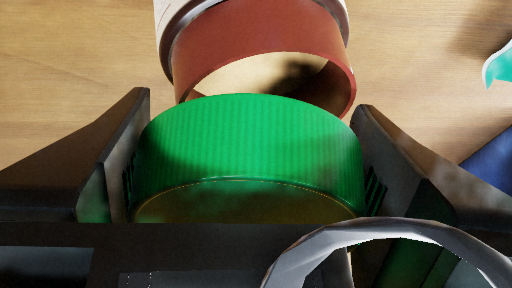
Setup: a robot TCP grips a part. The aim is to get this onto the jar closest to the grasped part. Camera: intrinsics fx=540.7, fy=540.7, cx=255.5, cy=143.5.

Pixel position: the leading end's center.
[249, 160]
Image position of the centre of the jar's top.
[267, 108]
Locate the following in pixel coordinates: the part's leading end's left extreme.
[142, 164]
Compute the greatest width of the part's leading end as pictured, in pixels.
224
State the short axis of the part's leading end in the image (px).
116
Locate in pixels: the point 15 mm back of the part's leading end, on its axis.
[247, 205]
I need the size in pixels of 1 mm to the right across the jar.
3.1
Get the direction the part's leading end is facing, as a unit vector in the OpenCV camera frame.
[0.03, -0.84, 0.54]
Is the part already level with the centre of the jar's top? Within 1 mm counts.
no
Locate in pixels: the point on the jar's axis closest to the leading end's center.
[277, 158]
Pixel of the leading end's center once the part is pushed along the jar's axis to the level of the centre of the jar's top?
[240, 110]
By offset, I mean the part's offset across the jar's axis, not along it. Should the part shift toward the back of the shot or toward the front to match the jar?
Toward the back
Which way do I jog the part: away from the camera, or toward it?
away
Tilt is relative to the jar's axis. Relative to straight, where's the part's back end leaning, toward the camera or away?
It's leaning toward the camera.
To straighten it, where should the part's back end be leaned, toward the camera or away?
It should be leaned away from the camera.
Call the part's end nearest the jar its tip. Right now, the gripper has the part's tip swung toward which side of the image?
Right
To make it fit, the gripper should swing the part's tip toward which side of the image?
Left
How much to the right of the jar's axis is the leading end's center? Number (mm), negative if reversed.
-8.6
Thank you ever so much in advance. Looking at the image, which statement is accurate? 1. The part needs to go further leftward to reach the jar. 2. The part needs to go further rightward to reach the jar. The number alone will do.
2
